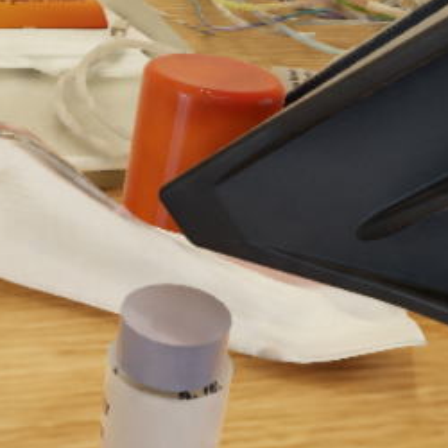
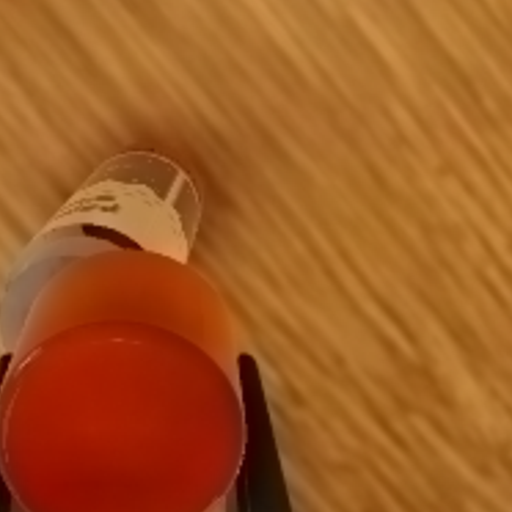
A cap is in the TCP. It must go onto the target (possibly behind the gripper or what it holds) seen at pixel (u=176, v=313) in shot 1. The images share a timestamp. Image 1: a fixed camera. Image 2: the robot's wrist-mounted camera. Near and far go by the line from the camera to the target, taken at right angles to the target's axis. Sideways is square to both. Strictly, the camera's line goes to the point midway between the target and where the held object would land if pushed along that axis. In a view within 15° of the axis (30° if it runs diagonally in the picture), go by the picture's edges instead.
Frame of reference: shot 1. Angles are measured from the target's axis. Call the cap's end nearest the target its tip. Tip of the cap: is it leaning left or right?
Left.
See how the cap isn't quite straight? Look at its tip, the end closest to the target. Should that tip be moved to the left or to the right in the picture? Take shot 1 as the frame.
Right
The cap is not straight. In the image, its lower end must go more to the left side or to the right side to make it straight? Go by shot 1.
right
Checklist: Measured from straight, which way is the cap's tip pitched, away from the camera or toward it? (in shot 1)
The tip is pitched 5° toward the camera.
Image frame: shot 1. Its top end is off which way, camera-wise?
Away from the camera.
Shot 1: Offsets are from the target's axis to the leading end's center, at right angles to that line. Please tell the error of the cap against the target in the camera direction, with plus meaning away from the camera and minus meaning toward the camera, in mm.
+10.9 mm
